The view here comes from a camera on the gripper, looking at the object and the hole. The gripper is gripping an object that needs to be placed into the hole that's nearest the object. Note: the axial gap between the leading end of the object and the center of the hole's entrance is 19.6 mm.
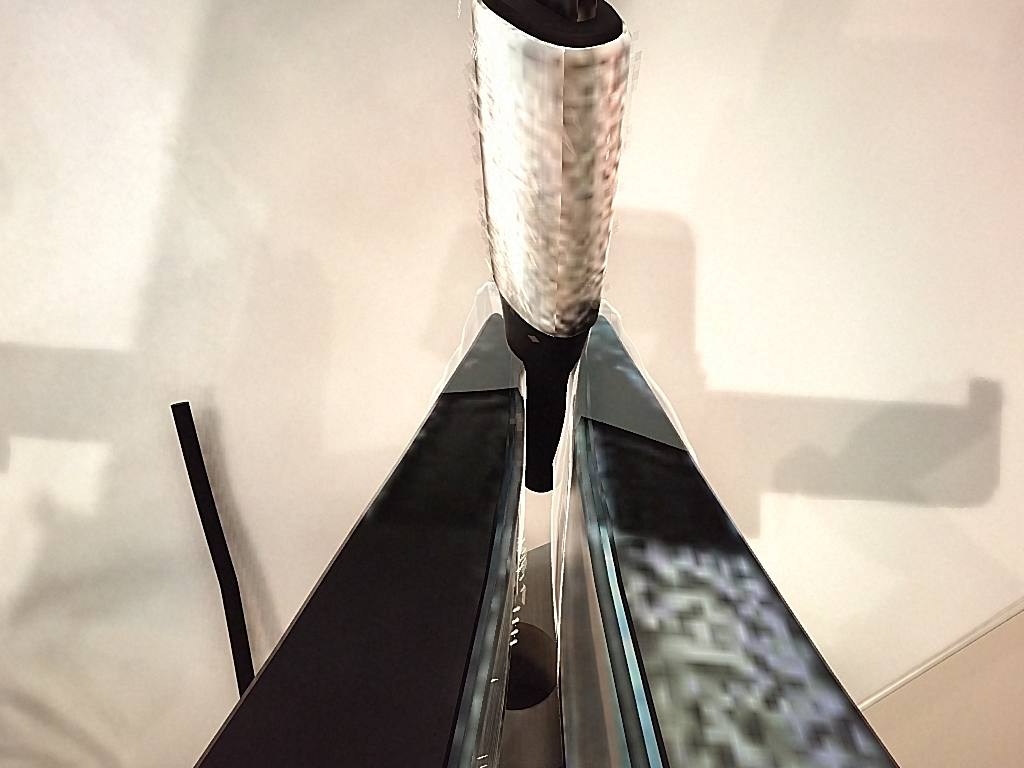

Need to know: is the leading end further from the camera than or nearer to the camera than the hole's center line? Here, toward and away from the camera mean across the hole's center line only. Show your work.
Leading end at (540, 475), hole at (513, 663)
Gap along the axis ≈ 19.6 mm
Pushed straight in, it lands at (552, 600)
Its miss has a component of 57.2 px further from the camera
Scale that way ≈ 7.65 px/mm
Offset = 57.2 / 7.65 = 7.5 mm
=> further

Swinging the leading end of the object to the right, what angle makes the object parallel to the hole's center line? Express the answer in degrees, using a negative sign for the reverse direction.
2

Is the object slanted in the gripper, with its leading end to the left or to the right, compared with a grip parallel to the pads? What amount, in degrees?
right, 2°

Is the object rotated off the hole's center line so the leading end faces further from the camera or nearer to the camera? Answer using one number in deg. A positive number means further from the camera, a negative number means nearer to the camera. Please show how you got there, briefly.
If it were straight, the object would be seen about 49° from end-on
It's seen about 32° from end-on
Its back end leans 49 - 32 = 17° nearer to the camera, so its leading end points further from the camera
=> 17
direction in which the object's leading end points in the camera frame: [0.03, 0.64, 0.77]
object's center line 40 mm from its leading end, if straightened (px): (501, 30)
